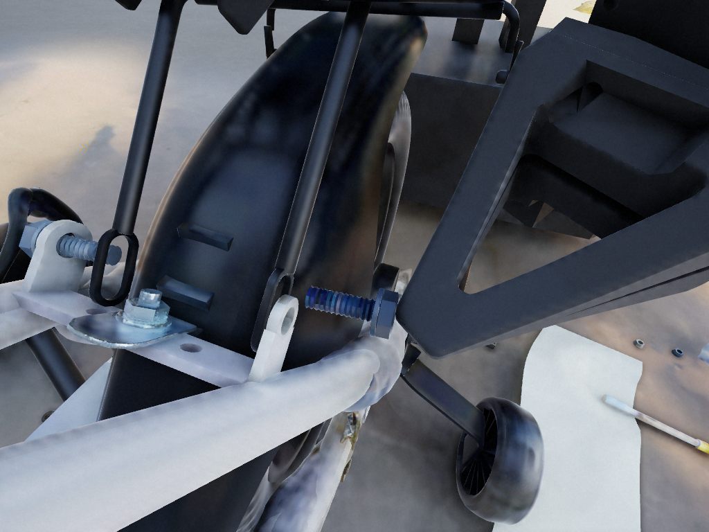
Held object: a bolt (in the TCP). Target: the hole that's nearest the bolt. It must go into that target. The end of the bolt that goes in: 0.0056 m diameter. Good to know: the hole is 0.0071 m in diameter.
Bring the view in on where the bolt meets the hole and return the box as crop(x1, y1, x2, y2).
crop(250, 220, 420, 390)
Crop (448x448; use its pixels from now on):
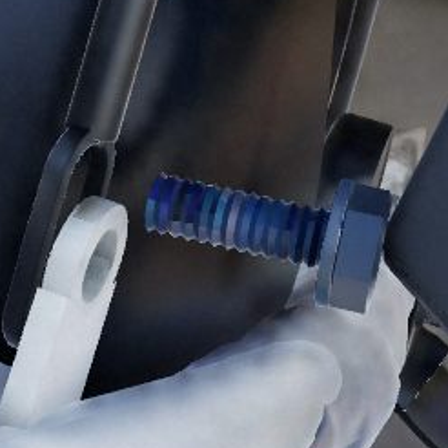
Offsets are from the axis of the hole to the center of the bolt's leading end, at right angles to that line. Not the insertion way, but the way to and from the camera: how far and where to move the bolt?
1 mm closer to the camera
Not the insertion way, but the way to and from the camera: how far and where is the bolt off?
1 mm too far from the camera
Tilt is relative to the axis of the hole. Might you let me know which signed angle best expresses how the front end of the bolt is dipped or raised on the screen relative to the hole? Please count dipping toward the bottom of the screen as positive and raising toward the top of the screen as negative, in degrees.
+4°
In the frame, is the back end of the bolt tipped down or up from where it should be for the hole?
up
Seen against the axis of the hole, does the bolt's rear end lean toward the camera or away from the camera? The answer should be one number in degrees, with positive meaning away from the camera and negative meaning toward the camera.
1
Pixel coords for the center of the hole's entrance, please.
(100, 265)
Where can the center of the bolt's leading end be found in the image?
(155, 201)
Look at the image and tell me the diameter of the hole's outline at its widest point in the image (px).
78 px
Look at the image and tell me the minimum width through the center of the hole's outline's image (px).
24 px
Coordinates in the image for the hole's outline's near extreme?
(87, 263)
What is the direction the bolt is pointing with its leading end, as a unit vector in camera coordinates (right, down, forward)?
[-0.97, -0.20, 0.16]
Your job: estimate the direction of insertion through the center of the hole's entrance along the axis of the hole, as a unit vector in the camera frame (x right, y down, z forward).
[-0.95, -0.27, 0.18]
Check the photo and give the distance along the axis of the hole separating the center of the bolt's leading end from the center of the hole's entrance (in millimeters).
3 mm
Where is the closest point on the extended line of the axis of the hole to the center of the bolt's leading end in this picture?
(126, 274)
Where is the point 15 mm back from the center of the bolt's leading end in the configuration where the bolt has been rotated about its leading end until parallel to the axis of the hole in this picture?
(304, 247)
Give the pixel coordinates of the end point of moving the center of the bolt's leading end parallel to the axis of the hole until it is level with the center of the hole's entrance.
(129, 193)
